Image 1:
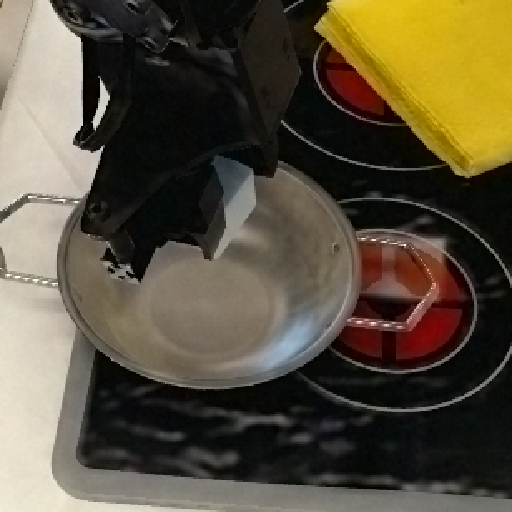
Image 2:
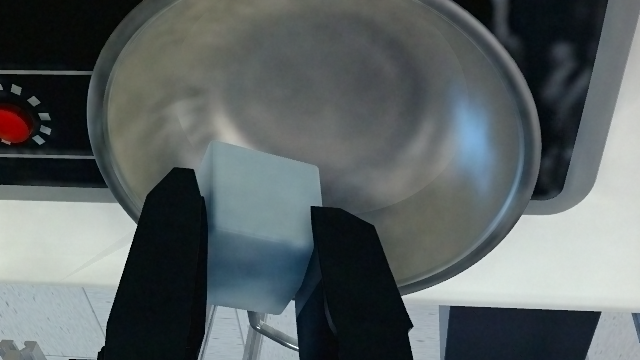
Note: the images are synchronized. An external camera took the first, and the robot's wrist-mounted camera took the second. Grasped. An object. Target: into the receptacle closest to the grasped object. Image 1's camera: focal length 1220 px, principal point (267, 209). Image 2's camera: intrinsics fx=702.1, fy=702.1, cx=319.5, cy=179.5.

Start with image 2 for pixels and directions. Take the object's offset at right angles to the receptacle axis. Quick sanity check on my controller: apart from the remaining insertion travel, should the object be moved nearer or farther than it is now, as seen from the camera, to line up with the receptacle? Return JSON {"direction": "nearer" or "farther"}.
{"direction": "nearer"}
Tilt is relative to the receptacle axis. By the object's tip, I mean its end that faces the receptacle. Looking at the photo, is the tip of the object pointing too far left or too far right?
It's pointing too far left.
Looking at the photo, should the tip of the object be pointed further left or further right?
It should be pointed further right.
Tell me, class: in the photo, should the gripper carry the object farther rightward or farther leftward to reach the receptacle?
It should carry it farther rightward.
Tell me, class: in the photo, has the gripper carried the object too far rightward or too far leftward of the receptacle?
It has carried it too far leftward.
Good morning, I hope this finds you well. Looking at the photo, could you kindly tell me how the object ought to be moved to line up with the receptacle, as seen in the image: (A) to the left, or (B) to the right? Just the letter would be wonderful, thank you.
B
